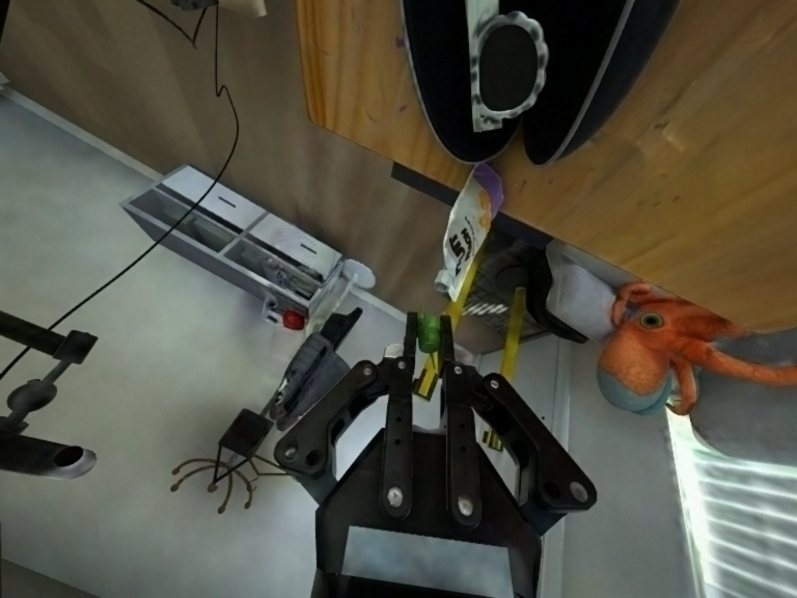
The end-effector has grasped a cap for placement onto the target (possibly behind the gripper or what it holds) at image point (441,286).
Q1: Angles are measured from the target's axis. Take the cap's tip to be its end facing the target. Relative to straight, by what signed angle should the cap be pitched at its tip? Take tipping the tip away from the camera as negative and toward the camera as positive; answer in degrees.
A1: +11°

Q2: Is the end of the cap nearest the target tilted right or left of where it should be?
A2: left

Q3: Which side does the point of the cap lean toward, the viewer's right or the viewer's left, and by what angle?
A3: The viewer's left, 22°

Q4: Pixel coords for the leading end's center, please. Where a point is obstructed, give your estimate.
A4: [427, 323]

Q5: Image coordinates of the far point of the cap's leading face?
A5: [425, 330]

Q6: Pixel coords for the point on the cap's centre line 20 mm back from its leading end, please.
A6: [429, 349]

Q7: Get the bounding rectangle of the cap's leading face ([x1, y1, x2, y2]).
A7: [414, 315, 440, 330]

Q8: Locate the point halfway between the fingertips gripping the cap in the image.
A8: [427, 322]

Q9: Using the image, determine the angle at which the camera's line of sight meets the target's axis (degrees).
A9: 53°

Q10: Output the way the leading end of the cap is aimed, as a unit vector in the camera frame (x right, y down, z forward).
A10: [0.01, -0.75, 0.66]

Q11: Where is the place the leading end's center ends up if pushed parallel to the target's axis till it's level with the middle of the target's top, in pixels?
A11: [440, 290]

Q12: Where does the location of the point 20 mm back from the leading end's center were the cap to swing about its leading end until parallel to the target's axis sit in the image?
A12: [417, 348]

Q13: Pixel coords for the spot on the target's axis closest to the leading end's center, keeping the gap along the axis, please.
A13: [427, 320]
